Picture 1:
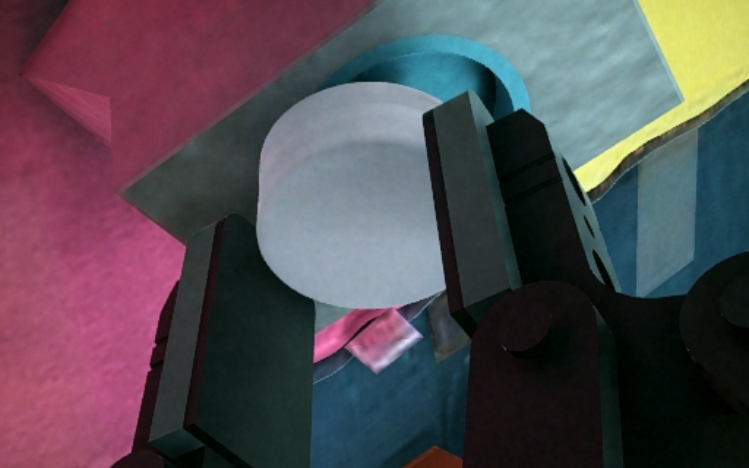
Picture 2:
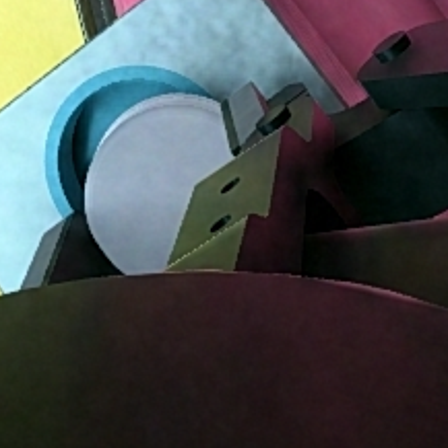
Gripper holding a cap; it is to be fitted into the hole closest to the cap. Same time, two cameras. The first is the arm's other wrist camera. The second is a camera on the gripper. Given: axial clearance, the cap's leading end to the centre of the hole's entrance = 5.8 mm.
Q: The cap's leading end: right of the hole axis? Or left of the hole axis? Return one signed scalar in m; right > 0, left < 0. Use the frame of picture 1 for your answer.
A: -0.008
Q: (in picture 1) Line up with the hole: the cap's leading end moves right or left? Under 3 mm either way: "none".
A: right
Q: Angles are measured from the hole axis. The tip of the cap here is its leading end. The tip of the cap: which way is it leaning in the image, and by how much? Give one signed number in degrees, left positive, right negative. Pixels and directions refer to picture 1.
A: -12°
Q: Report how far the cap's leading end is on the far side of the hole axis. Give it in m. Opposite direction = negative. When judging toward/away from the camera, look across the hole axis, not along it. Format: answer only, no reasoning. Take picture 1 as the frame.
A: -0.004
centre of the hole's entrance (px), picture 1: (412, 145)
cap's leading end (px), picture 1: (368, 168)
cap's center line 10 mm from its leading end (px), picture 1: (371, 215)
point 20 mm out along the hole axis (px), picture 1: (450, 229)
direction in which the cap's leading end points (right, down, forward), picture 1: [-0.04, -0.73, 0.69]
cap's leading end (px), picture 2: (178, 179)
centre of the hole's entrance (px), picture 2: (141, 165)
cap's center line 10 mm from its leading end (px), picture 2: (178, 192)
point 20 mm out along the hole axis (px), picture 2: (113, 196)
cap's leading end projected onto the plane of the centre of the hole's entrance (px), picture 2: (185, 171)
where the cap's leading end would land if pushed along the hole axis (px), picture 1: (360, 145)
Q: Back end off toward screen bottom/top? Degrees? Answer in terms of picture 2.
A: Toward screen top, 4°
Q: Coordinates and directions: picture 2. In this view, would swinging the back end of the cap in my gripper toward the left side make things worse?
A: No
